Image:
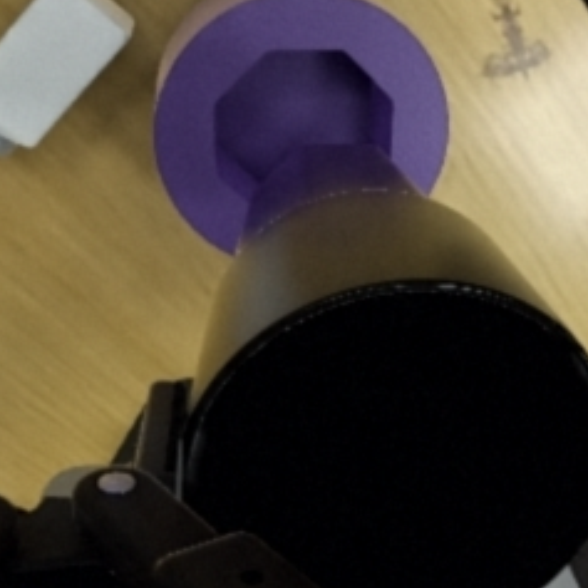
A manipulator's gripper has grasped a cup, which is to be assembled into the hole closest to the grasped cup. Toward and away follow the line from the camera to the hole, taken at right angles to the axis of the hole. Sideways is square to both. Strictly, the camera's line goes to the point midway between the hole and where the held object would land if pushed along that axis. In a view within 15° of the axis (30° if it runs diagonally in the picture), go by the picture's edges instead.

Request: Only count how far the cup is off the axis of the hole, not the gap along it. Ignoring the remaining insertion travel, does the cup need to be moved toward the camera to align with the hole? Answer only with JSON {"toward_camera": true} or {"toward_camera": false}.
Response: {"toward_camera": true}
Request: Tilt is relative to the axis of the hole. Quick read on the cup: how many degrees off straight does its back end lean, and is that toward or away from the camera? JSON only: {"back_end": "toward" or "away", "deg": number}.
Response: {"back_end": "toward", "deg": 5}
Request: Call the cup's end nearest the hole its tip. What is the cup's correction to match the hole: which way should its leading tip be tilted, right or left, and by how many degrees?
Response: Left, 2 degrees
